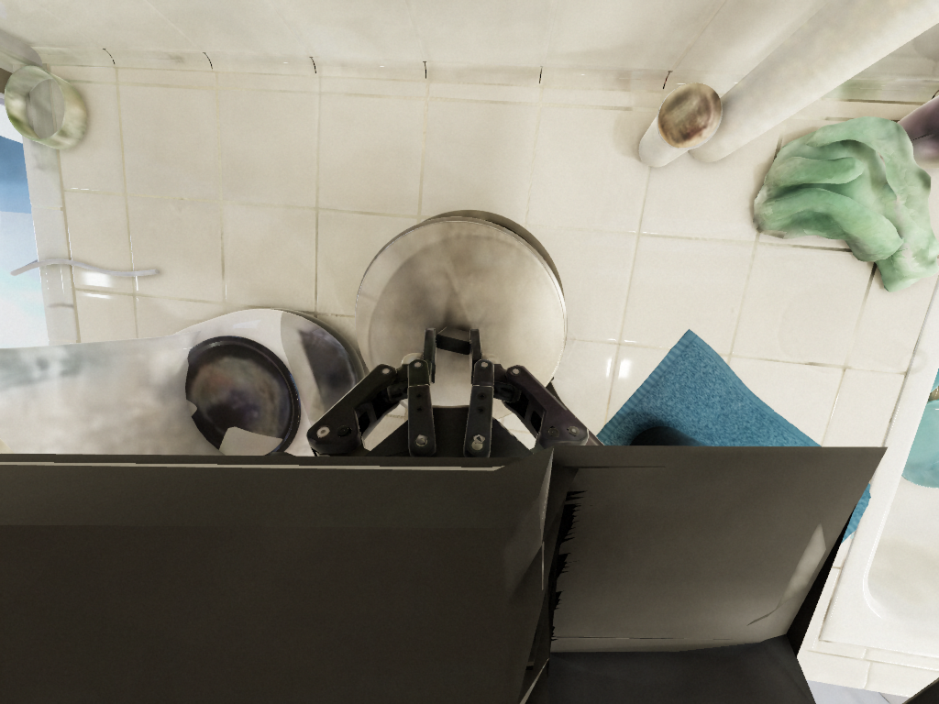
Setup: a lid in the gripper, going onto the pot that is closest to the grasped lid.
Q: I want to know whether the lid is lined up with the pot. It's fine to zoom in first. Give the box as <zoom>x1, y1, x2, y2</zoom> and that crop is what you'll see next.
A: <zoom>260, 170, 660, 570</zoom>
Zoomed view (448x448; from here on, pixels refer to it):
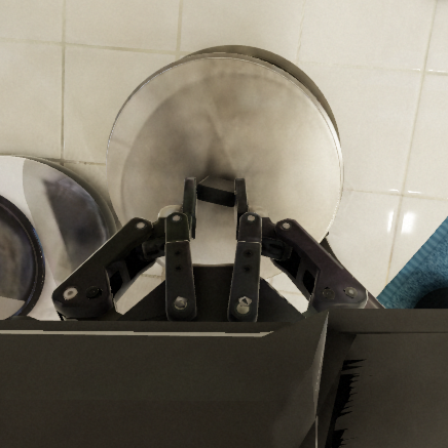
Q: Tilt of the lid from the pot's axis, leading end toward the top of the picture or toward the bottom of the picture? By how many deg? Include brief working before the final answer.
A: Leading end at [222, 181]
30 mm back along its center line: [217, 192]
If it were straight, that would be at [217, 185]
The difference has a component of 7.8 px toward the bottom of the picture
At about 1.52 px/mm, that's 7.8 / 1.52 = 5.1 mm
Its tail end leans asin(5.1 / 30) = 10° that way, so its leading end points toward the top of the picture
So: Up, 10 deg
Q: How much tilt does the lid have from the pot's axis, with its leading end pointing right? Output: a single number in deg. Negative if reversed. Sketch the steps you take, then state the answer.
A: Leading end at [222, 181]
30 mm back along its center line: [217, 192]
If it were straight, that would be at [217, 185]
The difference has a component of 0.4 px right
At about 1.51 px/mm, that's 0.4 / 1.51 = 0.3 mm
Its tail end leans asin(0.3 / 30) = 1° that way, so its leading end points left
So: -1
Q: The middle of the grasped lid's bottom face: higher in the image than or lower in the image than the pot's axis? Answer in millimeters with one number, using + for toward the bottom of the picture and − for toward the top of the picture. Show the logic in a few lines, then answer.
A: Leading end at [222, 181], pot at [229, 161]
Gap along the axis ≈ 17.7 mm
Pushed straight on, it lands at [225, 179]
Its miss has a component of 18.3 px toward the bottom of the picture
Scale that way ≈ 1.26 px/mm
Offset = 18.3 / 1.26 = 14.5 mm
So: 14.5
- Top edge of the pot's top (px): [229, 44]
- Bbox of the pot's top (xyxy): [124, 45, 341, 266]
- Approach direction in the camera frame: [0.08, -0.15, 0.99]
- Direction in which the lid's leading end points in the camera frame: [0.07, -0.32, 0.95]
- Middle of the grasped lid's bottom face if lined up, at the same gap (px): [227, 161]
